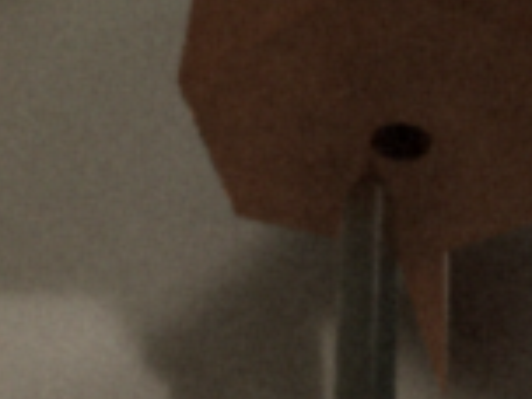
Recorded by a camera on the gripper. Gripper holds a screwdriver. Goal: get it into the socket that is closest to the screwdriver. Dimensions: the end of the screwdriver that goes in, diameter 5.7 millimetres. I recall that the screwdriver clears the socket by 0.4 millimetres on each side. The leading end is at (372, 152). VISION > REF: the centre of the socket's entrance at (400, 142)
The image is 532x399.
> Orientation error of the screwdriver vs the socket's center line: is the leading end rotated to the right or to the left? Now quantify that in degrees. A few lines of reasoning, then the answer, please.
Leading end at (372, 152)
20 mm back along its center line: (365, 313)
If it were straight, that would be at (364, 314)
The difference has a component of 1.5 px to the right
At about 10.76 px/mm, that's 1.5 / 10.76 = 0.1 mm
Its back end leans asin(0.1 / 20) = 0° that way
Answer: 0°

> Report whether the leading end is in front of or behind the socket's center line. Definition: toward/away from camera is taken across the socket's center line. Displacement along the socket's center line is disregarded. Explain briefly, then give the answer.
Leading end at (372, 152), socket at (400, 142)
Gap along the axis ≈ 3.2 mm
Pushed straight in, it lands at (373, 129)
Its miss has a component of 11.7 px toward the viewer
Scale that way ≈ 5.9 px/mm
Offset = 11.7 / 5.9 = 2.0 mm
Answer: in front
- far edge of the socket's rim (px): (399, 160)
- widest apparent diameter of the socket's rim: 62 px
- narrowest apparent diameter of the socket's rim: 37 px
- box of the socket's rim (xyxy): [369, 123, 431, 160]
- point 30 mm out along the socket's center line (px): (391, 387)
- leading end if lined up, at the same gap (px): (399, 165)
